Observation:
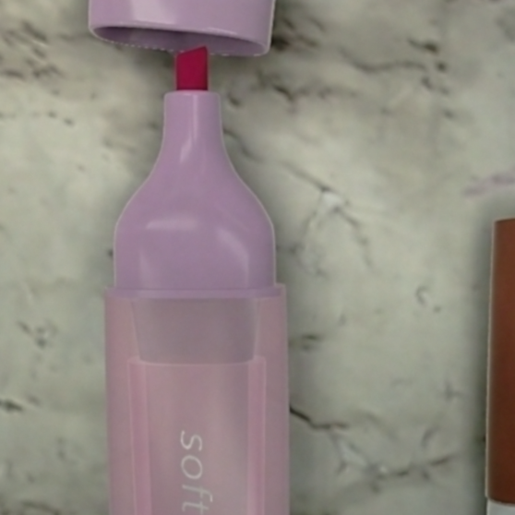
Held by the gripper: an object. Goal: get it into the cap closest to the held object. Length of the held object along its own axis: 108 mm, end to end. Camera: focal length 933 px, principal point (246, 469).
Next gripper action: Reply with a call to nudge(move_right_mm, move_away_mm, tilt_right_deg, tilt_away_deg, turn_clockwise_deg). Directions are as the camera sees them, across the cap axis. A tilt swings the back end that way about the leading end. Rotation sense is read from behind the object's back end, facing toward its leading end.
nudge(-1.5, 4.0, -5, -1, 0)
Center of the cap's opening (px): (180, 41)
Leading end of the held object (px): (191, 45)
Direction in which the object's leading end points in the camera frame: [0.00, -0.96, -0.27]
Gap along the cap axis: 1.1 mm
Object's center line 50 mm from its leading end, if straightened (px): (165, 426)
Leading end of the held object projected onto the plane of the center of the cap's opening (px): (192, 36)
